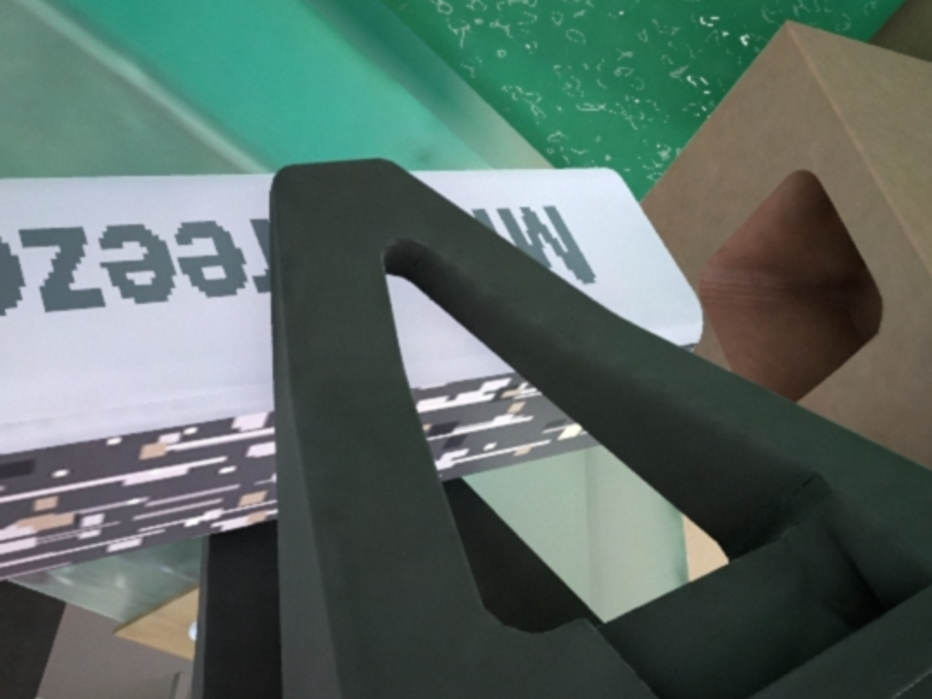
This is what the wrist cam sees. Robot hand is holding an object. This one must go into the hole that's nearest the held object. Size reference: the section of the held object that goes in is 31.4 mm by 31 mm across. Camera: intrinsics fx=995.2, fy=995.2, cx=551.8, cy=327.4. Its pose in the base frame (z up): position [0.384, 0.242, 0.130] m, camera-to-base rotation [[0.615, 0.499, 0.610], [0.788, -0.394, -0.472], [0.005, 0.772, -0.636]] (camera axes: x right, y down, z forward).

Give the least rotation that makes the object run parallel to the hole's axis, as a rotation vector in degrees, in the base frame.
[3, -9, -2]
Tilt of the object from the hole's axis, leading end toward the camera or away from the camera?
Away
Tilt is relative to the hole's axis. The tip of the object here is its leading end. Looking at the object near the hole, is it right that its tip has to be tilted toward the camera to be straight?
Yes
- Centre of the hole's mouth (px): (782, 297)
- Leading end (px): (606, 308)
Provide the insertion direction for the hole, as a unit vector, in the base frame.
[0.87, 0.39, -0.30]
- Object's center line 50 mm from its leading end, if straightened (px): (258, 284)
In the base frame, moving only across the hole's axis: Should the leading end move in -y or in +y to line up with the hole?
+y
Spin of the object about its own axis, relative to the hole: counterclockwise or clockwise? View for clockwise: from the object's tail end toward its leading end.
Counterclockwise
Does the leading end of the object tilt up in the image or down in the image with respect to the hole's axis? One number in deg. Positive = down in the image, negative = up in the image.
-8.6
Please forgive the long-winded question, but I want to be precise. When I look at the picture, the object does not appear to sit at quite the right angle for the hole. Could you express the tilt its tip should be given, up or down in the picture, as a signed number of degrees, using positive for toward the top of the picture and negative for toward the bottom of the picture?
-8.6°
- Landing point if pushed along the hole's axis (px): (782, 321)
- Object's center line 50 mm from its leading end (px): (268, 350)
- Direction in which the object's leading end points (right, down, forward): [0.81, -0.11, 0.58]
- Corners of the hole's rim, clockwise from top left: (806, 155), (897, 321), (758, 434), (691, 278)
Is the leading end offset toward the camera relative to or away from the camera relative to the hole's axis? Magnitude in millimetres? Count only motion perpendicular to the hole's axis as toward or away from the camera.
Toward, 1 mm
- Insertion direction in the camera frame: [0.84, 0.05, 0.54]
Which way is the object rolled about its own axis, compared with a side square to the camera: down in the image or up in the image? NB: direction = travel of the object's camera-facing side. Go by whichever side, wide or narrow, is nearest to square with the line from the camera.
Up
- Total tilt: 9.4°
